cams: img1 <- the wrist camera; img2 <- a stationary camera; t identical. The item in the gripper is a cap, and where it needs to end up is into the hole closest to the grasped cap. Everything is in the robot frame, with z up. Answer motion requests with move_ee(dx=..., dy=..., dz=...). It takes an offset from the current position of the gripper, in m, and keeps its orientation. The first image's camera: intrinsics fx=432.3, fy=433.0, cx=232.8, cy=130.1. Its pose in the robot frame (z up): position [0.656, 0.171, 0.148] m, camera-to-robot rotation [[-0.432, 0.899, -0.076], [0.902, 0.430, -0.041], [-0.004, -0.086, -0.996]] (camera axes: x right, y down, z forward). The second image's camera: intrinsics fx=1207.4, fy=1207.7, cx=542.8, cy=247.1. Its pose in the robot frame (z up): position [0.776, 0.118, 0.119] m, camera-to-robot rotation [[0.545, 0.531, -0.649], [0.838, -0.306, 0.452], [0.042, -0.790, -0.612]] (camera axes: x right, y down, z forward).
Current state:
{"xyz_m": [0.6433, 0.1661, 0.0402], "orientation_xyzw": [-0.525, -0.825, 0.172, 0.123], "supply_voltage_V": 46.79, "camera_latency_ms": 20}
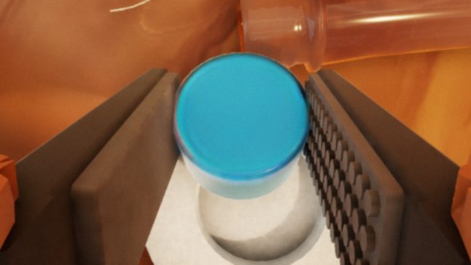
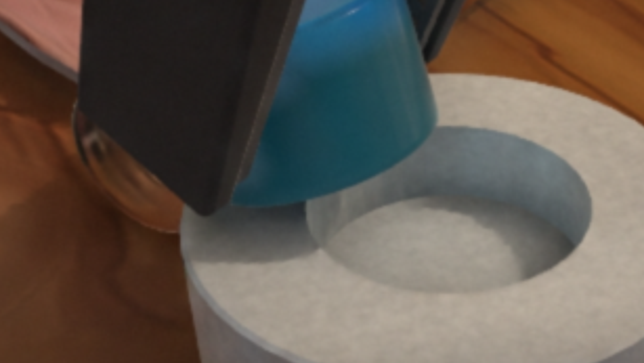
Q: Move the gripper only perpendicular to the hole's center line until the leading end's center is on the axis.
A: move_ee(dx=0.0123, dy=0.0124, dz=0.0000)
